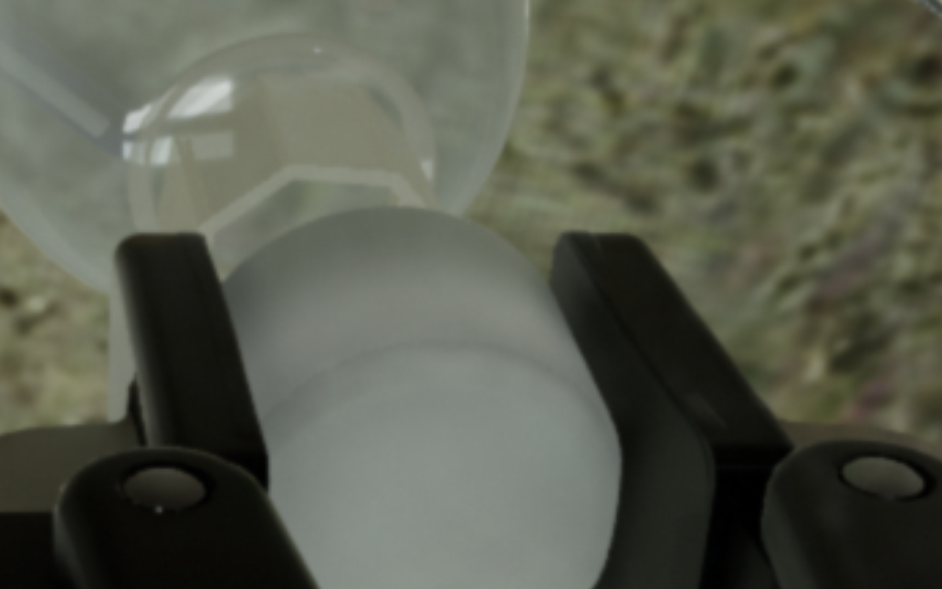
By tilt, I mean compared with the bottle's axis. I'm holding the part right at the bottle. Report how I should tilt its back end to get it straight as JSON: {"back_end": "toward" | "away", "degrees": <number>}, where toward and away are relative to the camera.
{"back_end": "away", "degrees": 4}
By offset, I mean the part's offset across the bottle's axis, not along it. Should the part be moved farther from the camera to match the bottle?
Yes
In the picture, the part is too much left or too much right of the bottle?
Too much right
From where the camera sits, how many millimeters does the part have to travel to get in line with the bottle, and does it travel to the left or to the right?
2 mm, to the left
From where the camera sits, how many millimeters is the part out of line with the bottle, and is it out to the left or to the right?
2 mm, to the right
